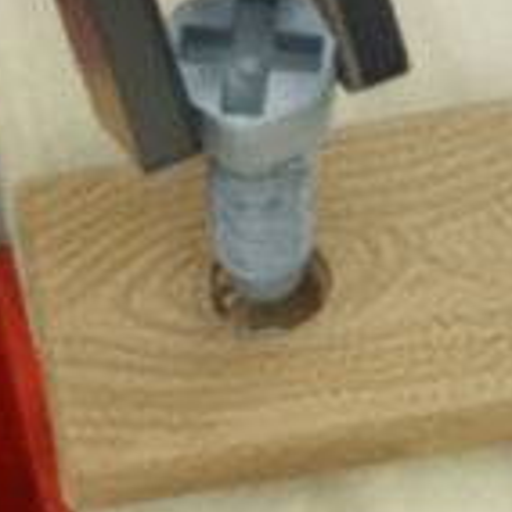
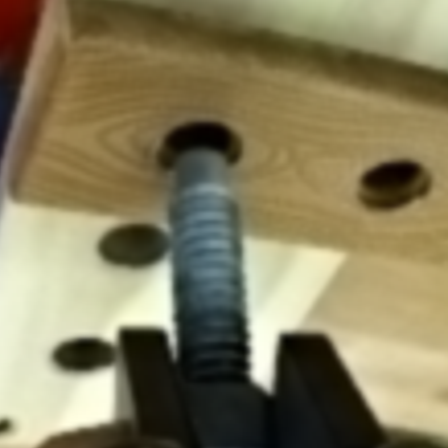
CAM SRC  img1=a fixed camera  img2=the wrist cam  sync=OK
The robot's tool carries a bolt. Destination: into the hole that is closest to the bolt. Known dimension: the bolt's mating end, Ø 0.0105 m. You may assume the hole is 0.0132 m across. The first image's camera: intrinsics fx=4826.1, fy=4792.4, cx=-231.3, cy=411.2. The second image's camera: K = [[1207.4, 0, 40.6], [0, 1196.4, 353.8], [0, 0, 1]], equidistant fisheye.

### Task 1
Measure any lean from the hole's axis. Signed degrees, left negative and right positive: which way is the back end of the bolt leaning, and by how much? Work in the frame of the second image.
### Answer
-4°
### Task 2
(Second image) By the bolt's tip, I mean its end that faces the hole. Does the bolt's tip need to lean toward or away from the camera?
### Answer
It needs to lean away from the camera.
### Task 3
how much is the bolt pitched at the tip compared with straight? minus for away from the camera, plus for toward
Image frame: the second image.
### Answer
+6°
